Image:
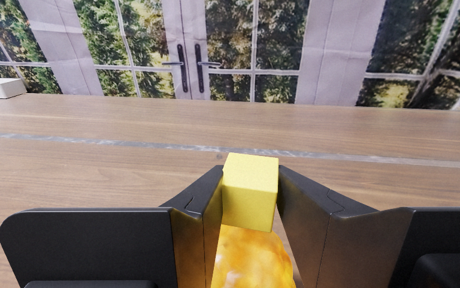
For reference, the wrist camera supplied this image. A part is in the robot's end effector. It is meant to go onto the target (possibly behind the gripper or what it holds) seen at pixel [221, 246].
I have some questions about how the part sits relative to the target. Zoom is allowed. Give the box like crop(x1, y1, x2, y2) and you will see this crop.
crop(170, 140, 310, 280)
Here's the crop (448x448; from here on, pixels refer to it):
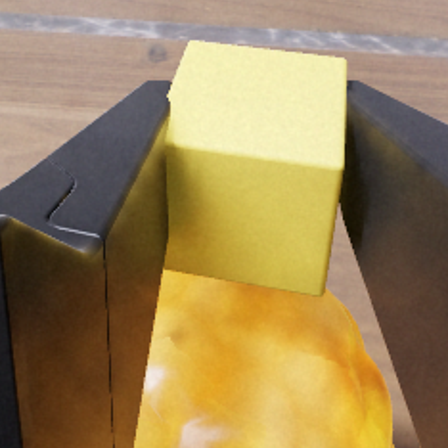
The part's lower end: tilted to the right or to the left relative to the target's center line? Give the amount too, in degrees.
1° left
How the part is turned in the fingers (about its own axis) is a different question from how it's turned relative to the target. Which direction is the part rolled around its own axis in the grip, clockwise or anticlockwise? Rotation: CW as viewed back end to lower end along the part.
Clockwise
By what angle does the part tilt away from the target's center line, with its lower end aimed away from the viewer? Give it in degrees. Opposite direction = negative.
1
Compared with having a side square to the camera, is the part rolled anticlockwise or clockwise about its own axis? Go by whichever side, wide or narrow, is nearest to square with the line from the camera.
Clockwise
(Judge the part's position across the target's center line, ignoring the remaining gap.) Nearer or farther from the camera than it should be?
farther
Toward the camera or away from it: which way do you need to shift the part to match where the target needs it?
Toward
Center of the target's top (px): (165, 340)
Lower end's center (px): (248, 220)
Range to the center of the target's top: 11.6 cm
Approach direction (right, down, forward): [0.01, 0.87, 0.49]
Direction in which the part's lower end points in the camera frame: [-0.01, 0.86, 0.50]
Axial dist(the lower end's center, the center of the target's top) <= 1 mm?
No
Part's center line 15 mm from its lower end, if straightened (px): (251, 146)
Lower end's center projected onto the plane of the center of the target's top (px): (246, 270)
